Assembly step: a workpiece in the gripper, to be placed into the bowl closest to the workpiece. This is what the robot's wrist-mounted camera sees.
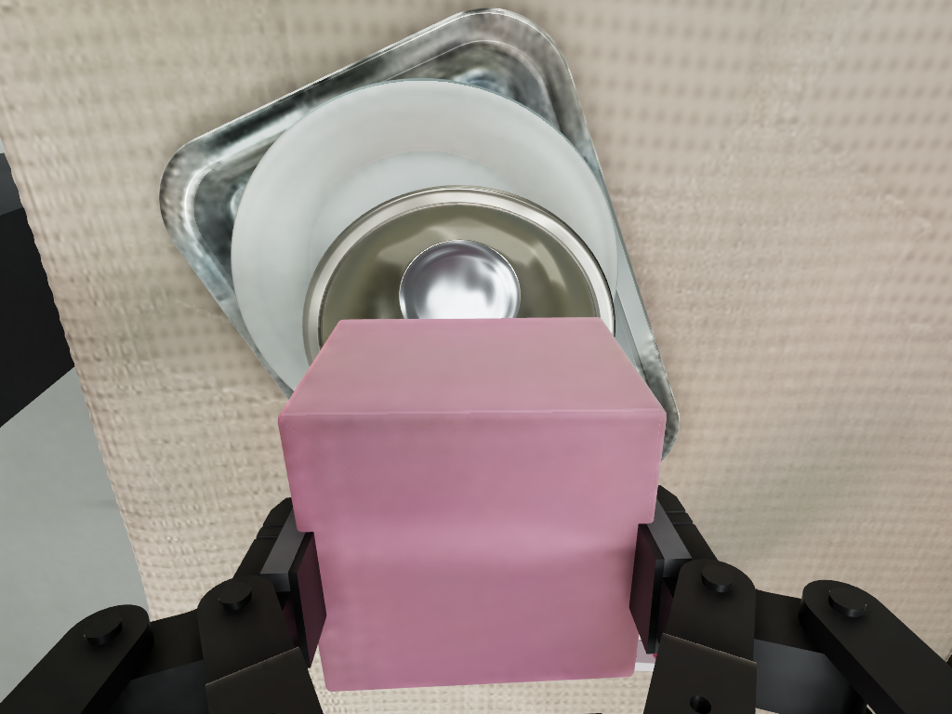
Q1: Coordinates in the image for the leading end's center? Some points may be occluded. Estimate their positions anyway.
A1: [474, 429]
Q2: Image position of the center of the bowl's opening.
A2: [460, 345]
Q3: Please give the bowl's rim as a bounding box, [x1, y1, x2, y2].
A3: [317, 203, 601, 458]
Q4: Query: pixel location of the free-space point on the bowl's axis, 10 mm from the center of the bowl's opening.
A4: [460, 356]
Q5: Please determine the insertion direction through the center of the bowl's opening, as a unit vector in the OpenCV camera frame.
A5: [-0.02, -0.47, 0.88]
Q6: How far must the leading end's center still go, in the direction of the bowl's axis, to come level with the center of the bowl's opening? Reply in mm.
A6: 85 mm
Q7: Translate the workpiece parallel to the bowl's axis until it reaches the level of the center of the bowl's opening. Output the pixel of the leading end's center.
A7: [469, 313]
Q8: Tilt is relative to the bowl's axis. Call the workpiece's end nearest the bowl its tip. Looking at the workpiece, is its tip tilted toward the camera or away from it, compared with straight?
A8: away
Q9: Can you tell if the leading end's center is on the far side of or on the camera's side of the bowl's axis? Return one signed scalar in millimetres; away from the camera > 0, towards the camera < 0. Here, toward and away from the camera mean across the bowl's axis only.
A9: -15
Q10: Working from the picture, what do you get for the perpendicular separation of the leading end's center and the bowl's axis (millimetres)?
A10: 16 mm
